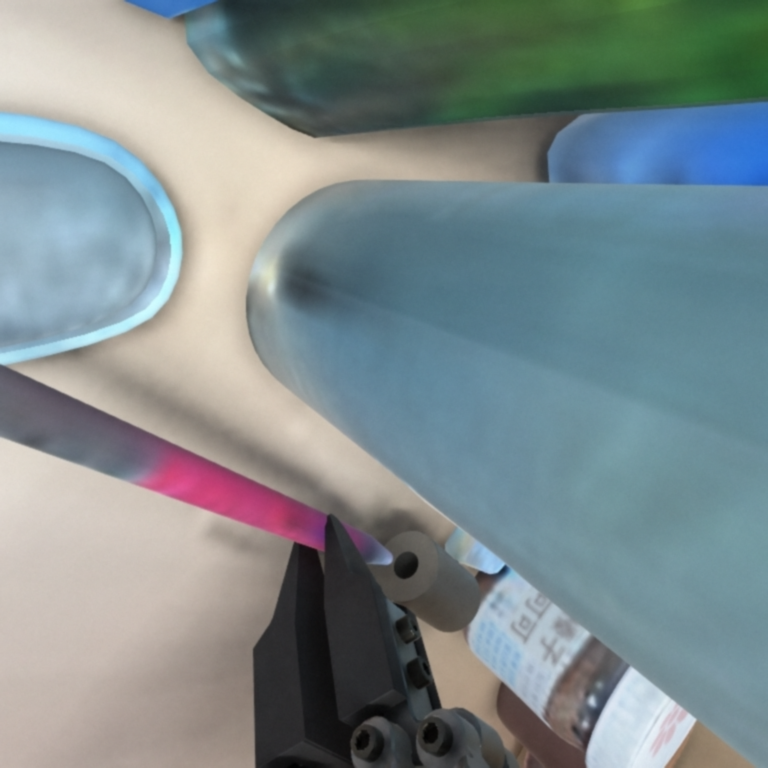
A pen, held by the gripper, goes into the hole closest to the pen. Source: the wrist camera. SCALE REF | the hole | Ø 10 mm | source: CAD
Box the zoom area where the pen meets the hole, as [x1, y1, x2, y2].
[340, 510, 440, 610]
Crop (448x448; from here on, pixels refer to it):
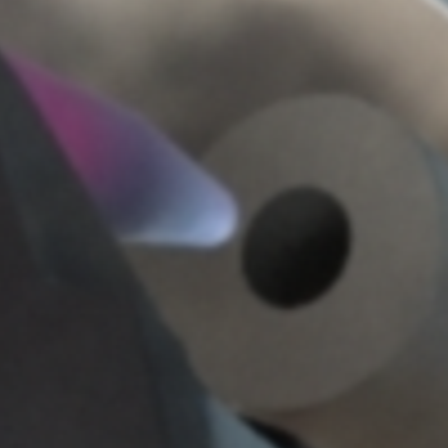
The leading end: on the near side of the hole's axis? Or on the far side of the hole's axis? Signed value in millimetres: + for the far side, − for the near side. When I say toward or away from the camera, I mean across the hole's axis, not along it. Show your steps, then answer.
Leading end at [212, 216], hole at [295, 246]
Gap along the axis ≈ 11.7 mm
Pushed straight in, it lands at [281, 267]
Its miss has a component of 0.1 px to the far side
Scale that way ≈ 10.43 px/mm
Offset = 0.1 / 10.43 = 0.0 mm
Final answer: 0.0
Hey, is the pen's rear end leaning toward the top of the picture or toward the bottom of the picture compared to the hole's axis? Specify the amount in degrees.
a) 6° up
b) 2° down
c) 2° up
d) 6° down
d
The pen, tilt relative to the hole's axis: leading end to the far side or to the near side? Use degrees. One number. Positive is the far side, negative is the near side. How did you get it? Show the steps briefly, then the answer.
Leading end at [212, 216]
10 mm back along its center line: [156, 193]
If it were straight, that would be at [148, 169]
The difference has a component of 18.6 px to the near side
At about 10.71 px/mm, that's 18.6 / 10.71 = 1.7 mm
Its rear end leans asin(1.7 / 10) = 10° that way, so its leading end points to the far side
Final answer: 10
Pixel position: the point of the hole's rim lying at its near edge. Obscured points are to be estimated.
[339, 278]
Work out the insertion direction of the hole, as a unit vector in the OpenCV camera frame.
[0.49, 0.56, 0.67]
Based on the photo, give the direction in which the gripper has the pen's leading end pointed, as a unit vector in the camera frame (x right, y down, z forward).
[0.42, 0.42, 0.80]
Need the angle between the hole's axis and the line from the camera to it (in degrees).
34
